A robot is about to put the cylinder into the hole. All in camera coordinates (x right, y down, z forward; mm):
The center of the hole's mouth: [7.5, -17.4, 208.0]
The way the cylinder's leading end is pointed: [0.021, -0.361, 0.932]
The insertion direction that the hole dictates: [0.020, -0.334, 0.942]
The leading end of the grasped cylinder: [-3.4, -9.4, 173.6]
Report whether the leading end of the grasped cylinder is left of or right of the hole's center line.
Left
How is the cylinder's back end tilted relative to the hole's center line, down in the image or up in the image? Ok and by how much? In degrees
1.7° down
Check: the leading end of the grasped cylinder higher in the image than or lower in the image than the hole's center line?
Higher
